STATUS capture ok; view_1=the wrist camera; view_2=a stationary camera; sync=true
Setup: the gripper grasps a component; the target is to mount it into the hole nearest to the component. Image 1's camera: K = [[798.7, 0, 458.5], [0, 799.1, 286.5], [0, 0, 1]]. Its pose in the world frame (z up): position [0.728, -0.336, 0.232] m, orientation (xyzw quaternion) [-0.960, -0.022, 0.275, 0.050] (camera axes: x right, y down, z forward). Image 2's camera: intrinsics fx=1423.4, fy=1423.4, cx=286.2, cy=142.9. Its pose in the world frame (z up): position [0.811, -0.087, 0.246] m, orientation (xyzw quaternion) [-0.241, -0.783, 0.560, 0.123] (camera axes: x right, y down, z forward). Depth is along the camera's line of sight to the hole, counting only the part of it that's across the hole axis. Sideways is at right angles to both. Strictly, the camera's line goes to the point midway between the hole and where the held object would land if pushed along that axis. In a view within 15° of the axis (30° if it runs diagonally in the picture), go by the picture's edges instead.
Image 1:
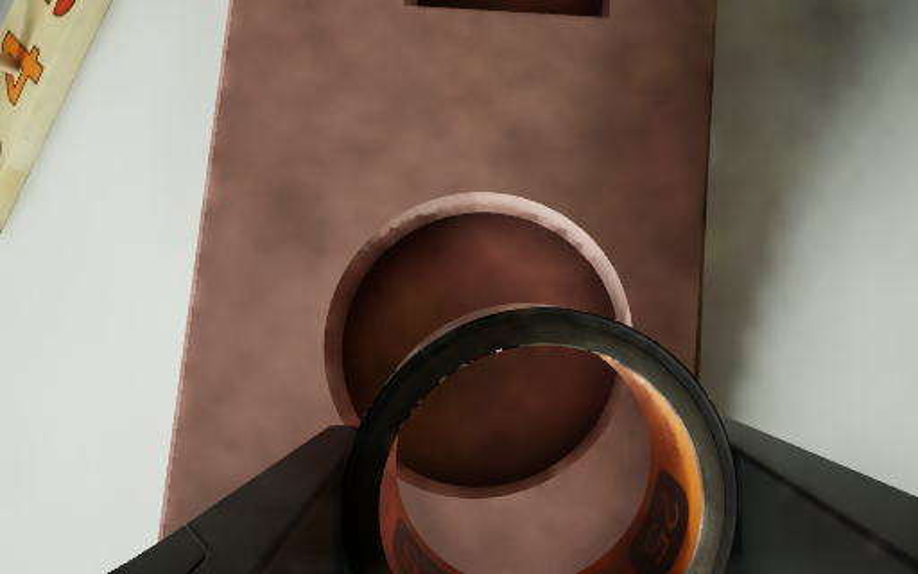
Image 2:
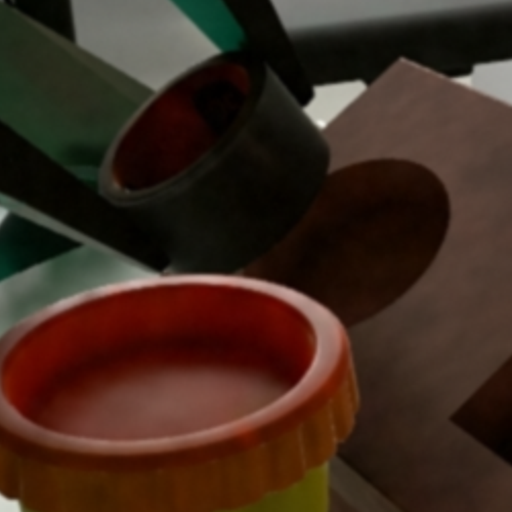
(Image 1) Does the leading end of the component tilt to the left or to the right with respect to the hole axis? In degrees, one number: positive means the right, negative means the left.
-4

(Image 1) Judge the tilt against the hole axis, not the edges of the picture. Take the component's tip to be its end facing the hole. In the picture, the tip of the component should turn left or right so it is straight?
right

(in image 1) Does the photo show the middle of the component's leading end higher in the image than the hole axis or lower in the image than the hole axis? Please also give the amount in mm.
18.1 mm lower

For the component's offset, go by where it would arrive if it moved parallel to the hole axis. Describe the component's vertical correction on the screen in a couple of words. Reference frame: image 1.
Move it up

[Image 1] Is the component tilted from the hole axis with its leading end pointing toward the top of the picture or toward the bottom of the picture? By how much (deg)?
7 degrees up

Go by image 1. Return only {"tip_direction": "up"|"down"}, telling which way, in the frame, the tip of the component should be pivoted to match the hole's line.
{"tip_direction": "down"}
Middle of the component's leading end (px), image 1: (523, 459)
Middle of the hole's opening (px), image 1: (476, 341)
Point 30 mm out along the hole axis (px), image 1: (469, 327)
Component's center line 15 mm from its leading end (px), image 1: (534, 484)
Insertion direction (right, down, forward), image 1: [0.05, 0.13, 0.99]
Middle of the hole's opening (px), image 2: (343, 243)
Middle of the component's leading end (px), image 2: (246, 203)
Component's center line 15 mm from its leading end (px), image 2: (206, 158)
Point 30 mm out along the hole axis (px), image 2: (281, 149)
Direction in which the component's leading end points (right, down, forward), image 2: [0.57, 0.67, 0.47]
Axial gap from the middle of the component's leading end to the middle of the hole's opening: 13.4 mm
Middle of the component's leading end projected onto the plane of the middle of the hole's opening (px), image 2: (274, 242)
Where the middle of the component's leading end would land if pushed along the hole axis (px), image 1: (521, 452)

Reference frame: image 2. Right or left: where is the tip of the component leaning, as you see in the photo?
right
